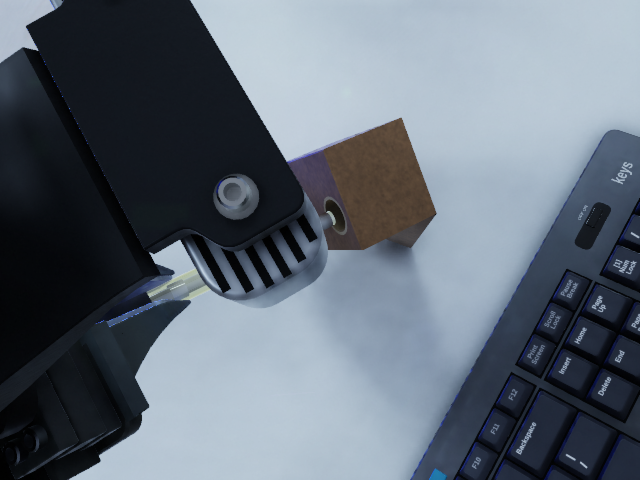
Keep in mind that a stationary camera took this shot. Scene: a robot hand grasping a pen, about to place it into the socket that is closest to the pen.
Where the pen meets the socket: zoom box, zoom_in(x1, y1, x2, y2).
zoom_in(280, 180, 380, 280)
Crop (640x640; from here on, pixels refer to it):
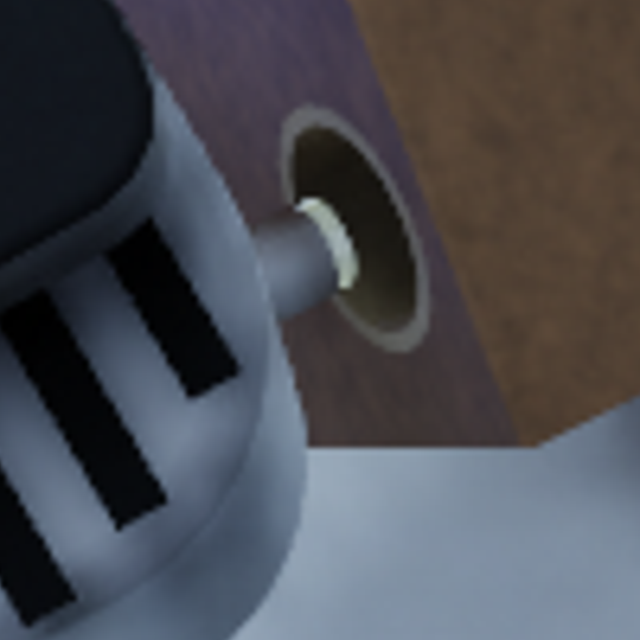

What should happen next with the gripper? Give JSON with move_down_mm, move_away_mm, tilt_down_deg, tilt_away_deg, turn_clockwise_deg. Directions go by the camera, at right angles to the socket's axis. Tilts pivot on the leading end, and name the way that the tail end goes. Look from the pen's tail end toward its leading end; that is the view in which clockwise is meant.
{"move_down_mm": -0.1, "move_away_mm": 0.2, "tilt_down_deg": -1, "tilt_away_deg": 0, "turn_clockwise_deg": 0}

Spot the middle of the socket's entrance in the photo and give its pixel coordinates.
x=353, y=229

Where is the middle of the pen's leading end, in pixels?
x=328, y=243

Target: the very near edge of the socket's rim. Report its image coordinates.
x=397, y=209

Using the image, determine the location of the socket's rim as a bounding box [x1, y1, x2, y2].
[290, 124, 418, 333]

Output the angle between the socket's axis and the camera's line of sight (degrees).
65

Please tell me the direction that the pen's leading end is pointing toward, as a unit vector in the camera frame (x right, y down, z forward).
[0.83, -0.40, 0.39]

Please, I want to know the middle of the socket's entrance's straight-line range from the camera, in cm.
25.2 cm

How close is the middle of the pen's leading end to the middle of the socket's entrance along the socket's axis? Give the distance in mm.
2.1 mm

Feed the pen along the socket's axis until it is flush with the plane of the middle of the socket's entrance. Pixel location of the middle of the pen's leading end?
x=355, y=230
